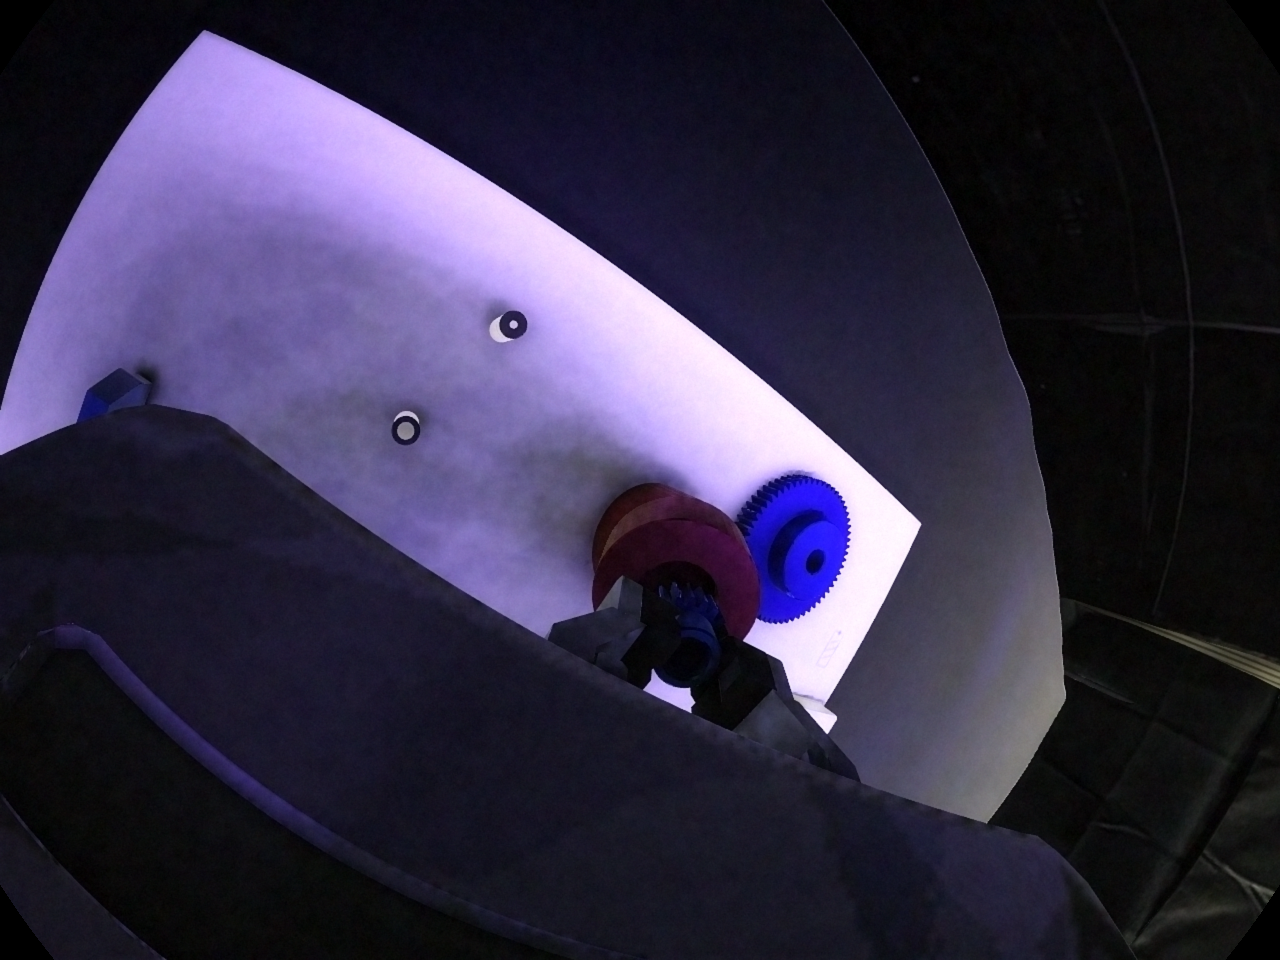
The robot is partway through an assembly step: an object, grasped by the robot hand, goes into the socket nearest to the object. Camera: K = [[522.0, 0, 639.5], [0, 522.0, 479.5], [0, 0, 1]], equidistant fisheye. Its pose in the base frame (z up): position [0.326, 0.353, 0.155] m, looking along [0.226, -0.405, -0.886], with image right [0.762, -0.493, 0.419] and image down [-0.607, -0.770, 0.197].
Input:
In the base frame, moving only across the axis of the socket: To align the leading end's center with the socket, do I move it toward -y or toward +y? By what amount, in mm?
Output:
0.2 mm +y
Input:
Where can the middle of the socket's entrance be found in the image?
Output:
(676,600)
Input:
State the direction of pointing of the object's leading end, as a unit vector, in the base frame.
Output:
[0.28, -0.27, -0.92]
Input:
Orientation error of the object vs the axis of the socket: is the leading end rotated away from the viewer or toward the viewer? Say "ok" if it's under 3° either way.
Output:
away
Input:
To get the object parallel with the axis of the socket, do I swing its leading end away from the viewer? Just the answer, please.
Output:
no
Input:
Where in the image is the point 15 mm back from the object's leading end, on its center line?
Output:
(684,648)
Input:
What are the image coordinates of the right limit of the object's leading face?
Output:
(720,619)
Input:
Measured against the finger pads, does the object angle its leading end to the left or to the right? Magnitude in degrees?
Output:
0°
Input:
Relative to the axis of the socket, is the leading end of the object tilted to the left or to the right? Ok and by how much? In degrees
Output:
6° left
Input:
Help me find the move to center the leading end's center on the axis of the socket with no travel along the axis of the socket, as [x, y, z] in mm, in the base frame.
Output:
[0.0, 0.2, -0.1]
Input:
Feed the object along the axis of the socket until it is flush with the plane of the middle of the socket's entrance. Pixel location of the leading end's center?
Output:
(677,600)
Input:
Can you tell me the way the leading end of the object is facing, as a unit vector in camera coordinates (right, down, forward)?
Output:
[-0.04, -0.14, 0.99]
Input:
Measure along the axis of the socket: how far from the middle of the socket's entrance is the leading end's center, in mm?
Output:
13.1 mm
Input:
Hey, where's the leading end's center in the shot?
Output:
(677,622)
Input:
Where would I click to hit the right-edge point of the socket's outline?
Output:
(719,598)
